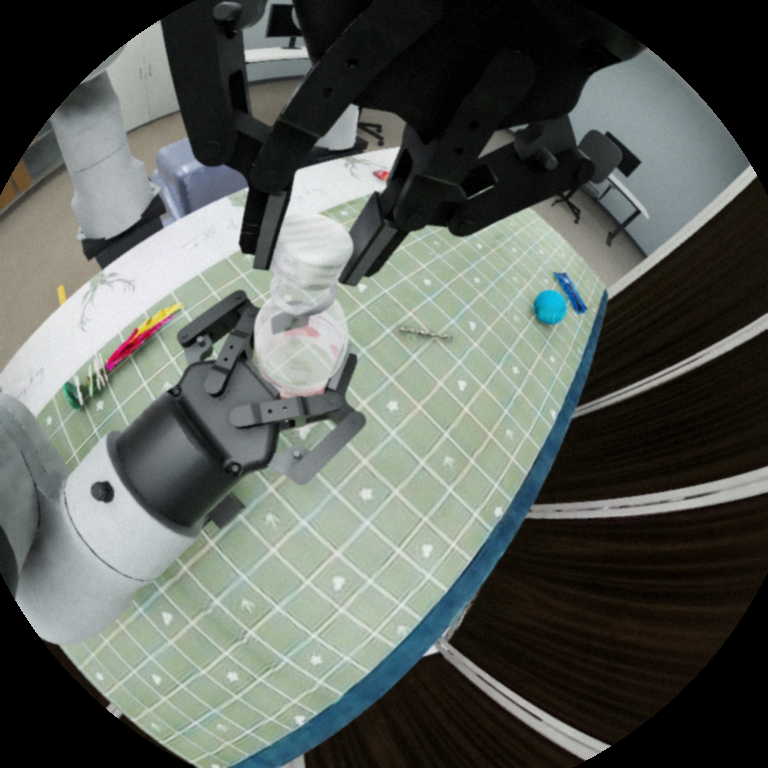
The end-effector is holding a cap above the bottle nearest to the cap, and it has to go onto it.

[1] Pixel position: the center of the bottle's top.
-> [304, 286]
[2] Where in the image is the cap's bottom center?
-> [305, 262]
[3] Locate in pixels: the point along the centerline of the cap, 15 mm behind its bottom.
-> [316, 237]
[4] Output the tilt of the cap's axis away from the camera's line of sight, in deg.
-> 46°
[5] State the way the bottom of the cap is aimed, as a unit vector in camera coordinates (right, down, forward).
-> [-0.47, 0.36, 0.81]
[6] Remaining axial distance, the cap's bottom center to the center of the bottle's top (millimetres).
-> 20 mm
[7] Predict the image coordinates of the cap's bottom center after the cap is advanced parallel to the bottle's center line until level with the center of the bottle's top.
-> [303, 291]
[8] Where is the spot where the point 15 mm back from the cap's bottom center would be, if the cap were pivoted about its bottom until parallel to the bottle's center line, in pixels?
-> [308, 236]
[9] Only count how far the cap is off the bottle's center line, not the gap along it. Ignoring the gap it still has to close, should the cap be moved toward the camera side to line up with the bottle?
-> No
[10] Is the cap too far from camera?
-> No
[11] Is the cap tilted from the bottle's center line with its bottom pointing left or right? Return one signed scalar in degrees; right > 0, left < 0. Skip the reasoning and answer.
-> -12
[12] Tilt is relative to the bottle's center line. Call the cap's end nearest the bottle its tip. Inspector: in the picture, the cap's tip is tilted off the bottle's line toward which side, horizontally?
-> Left
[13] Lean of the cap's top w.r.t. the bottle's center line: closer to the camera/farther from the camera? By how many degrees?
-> Farther, 1°
